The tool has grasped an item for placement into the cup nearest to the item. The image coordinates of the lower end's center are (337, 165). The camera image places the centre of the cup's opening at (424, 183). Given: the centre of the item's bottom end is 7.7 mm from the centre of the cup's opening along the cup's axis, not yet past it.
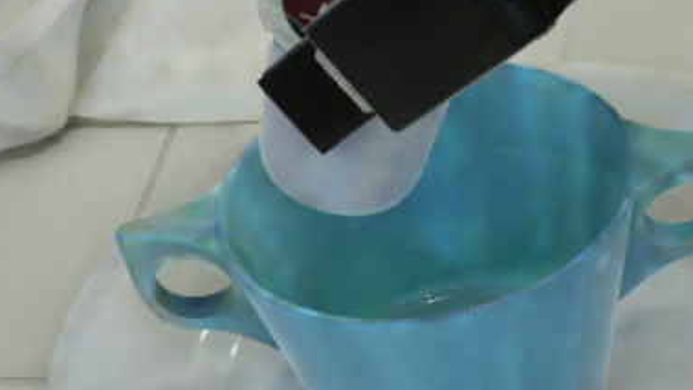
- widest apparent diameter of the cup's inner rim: 413 px
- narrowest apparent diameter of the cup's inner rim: 245 px
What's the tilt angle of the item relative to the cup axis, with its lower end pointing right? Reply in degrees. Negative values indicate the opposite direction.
-20
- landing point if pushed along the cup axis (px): (343, 191)
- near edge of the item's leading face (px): (344, 219)
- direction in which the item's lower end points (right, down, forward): [-0.20, 0.74, 0.65]
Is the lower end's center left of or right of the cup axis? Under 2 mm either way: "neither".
left
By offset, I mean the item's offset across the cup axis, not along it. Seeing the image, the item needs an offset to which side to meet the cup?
The right
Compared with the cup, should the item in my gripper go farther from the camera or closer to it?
It should go closer to the camera.
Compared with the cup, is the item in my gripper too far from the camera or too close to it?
It's too far from the camera.
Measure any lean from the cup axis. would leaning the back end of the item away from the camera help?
yes
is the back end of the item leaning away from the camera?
no
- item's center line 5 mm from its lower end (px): (341, 149)
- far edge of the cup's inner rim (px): (397, 70)
